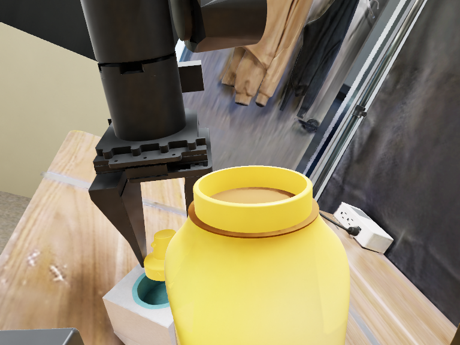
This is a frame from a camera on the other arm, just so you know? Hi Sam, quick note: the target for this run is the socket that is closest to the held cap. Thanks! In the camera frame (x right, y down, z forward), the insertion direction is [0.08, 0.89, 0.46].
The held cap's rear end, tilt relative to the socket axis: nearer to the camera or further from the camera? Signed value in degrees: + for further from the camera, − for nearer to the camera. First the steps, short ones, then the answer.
If it were straight, the held cap would be seen about 49° from end-on
It's seen about 62° from end-on
Its rear end leans 62 - 49 = 13° further from the camera, so its leading end points nearer to the camera
=> 13

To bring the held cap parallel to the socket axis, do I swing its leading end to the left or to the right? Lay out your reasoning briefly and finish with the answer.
Leading end at (170, 267)
30 mm back along its center line: (165, 234)
If it were straight, that would be at (163, 238)
The difference has a component of 2.1 px to the right
At about 1.29 px/mm, that's 2.1 / 1.29 = 1.6 mm
Its rear end leans asin(1.6 / 30) = 3° that way, so its leading end points to the left
=> right

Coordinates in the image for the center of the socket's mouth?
(162, 285)

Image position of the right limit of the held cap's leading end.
(194, 261)

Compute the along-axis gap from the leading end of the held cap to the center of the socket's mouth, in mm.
18.7

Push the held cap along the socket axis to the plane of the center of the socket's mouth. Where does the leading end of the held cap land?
(173, 284)
